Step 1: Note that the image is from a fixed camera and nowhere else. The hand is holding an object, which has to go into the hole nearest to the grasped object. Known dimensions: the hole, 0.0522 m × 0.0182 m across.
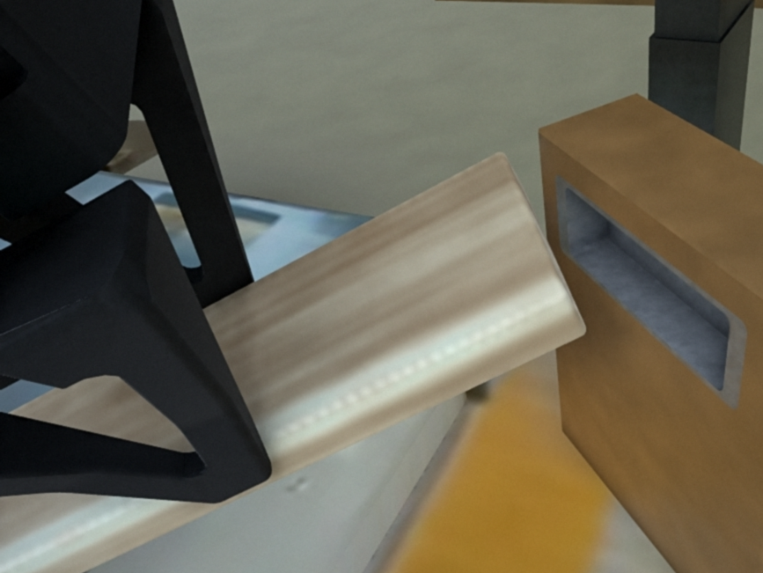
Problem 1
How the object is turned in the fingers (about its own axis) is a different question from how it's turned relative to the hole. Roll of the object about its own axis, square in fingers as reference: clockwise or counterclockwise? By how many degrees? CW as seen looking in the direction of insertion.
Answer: Counterclockwise, 1 degree

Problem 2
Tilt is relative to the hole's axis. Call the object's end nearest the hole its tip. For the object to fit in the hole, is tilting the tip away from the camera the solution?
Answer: Yes

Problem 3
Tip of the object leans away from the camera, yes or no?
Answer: No

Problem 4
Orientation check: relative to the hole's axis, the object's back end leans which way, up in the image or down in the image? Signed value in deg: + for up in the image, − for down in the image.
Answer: -4

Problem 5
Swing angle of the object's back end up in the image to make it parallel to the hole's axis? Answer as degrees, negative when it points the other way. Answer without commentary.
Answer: 4

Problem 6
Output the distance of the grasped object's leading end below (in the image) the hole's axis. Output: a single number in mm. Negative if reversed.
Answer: -15.9

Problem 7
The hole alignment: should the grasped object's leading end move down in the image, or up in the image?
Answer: Down

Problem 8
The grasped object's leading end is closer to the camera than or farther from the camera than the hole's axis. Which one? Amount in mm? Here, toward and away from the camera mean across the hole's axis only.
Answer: Farther, 12.2 mm

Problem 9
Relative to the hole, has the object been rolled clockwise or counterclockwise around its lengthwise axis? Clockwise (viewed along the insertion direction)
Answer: Clockwise
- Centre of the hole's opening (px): x=636, y=280
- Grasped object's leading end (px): x=542, y=234
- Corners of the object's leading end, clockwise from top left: x=501, y=147, x=524, y=188, x=590, y=335, x=566, y=294
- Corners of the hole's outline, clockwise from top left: x=564, y=185, x=730, y=318, x=722, y=394, x=569, y=253
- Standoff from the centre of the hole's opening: 9.6 mm
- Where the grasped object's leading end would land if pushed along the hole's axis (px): x=582, y=218
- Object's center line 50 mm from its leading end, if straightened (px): x=318, y=323
